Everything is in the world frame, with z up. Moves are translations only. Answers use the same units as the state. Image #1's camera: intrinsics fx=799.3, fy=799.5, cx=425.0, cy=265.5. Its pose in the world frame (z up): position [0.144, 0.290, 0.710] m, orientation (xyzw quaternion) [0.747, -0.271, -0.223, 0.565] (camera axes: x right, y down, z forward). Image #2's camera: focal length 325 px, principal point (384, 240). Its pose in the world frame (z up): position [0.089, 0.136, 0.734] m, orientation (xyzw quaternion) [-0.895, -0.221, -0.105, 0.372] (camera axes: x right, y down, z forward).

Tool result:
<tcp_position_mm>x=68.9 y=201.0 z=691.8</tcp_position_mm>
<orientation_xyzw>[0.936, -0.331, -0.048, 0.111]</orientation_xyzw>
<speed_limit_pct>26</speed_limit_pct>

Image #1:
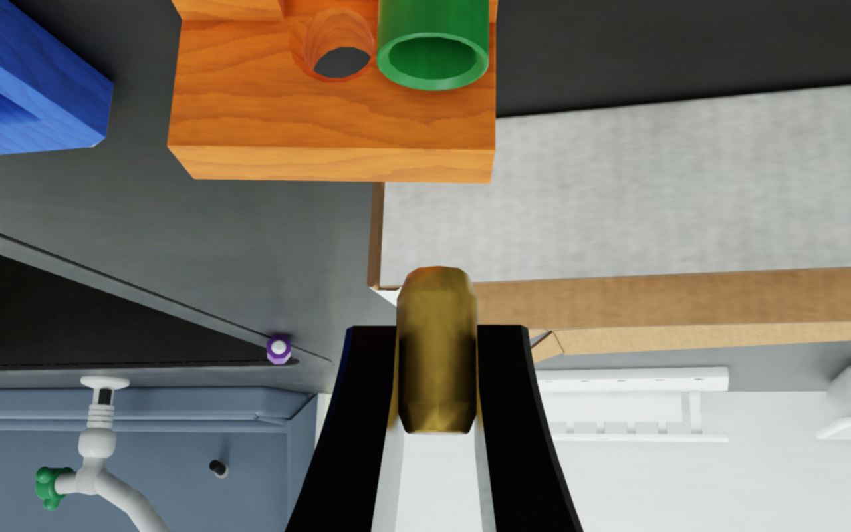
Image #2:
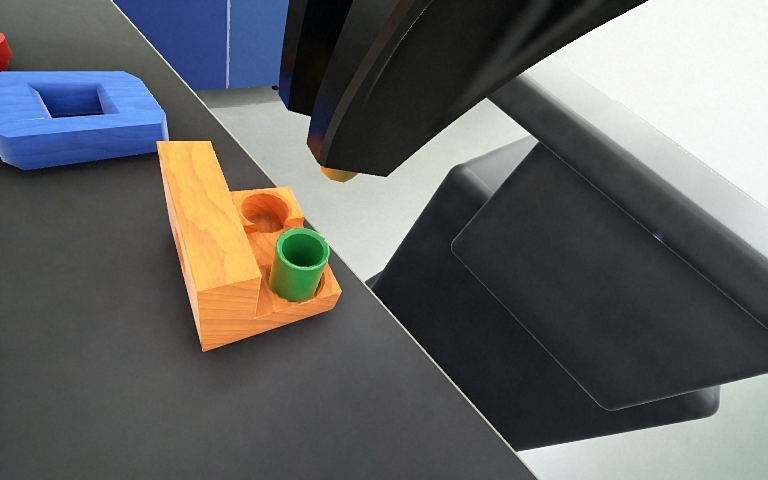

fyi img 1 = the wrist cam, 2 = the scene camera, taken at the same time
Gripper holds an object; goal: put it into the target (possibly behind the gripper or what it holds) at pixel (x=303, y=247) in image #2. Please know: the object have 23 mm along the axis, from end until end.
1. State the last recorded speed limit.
26%

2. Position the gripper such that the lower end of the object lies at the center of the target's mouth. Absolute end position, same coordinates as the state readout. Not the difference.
x=66.3 y=200.5 z=657.0
